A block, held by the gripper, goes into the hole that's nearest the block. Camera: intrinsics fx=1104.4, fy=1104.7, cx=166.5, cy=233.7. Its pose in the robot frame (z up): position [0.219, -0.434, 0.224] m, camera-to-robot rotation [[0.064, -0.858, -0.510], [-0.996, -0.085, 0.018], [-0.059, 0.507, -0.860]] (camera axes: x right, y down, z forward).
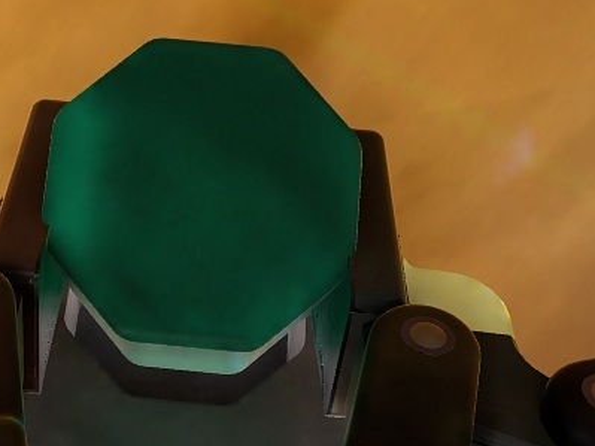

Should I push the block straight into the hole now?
Not yet. Swing the block's tail end 22 degrees to the far side, pivoting on its leading end. Then guide it straight in.

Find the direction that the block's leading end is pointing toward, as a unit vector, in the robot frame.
[-0.67, -0.01, -0.74]

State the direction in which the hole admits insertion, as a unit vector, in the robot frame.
[-0.90, 0.02, -0.44]

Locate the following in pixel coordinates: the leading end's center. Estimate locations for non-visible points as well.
(196, 246)

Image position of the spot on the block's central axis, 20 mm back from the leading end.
(199, 219)

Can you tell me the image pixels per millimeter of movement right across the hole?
6.1

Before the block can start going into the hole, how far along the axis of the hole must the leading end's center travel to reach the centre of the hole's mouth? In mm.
14.0 mm

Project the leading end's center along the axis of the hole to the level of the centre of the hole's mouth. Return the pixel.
(190, 292)

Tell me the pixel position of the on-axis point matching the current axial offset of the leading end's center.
(193, 247)

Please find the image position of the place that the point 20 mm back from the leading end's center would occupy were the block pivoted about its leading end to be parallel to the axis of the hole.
(206, 169)

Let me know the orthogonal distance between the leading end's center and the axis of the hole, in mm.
0.4 mm
